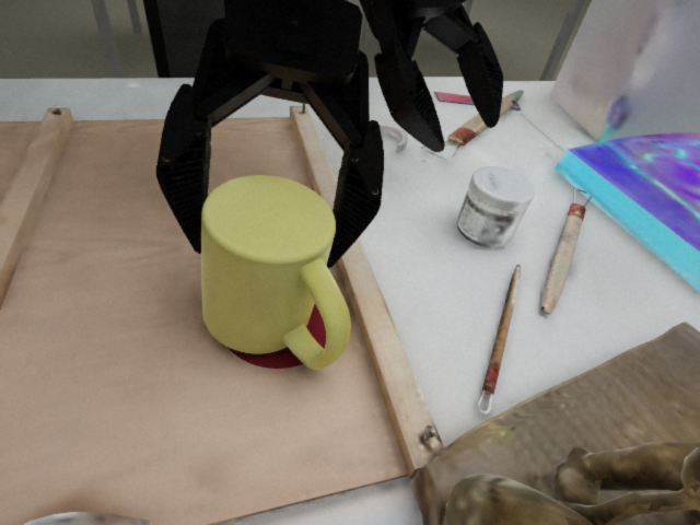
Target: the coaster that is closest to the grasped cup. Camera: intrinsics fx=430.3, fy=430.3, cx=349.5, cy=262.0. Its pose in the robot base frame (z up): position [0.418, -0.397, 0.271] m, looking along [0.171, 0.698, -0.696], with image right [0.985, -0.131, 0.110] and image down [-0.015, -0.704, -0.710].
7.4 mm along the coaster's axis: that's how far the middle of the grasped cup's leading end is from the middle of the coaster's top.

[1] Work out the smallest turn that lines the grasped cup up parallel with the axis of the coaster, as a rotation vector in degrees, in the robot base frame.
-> [-2, -7, 0]

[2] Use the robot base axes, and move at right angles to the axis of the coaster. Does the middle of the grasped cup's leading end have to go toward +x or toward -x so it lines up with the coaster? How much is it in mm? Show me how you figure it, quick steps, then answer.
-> Move to the right ≈ 16.8 mm, along [1.00, 0.02, 0.00]
Move further from the camera ≈ -1.5 mm, along [-0.02, 1.00, 0.00]
x: 16.8 × 1.0 + -1.5 × -0.02 = 16.8 mm
Final answer: +x, 16.8 mm

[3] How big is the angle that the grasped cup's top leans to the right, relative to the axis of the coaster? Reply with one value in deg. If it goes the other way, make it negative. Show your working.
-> Leading end at (257, 309)
50 mm back along its center line: (263, 263)
If it were straight, that would be at (254, 261)
The difference has a component of 8.8 px to the right
At about 1.52 px/mm, that's 8.8 / 1.52 = 5.8 mm
Its top leans asin(5.8 / 50) = 7° that way, so its leading end points to the left
Final answer: 7

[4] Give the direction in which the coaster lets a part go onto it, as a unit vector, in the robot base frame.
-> [0.00, 0.00, -1.00]

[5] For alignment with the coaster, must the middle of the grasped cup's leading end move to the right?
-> Yes

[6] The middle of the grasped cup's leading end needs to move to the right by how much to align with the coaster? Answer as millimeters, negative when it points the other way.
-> 16.8

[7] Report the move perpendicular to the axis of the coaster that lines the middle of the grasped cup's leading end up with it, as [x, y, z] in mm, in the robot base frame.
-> [16.8, -1.1, 0.0]

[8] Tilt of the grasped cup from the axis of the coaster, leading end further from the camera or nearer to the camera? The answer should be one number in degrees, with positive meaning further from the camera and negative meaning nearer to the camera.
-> 2
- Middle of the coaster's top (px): (280, 315)
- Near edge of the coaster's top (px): (283, 368)
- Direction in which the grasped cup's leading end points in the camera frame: [-0.23, 0.68, 0.69]
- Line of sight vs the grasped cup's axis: 38°
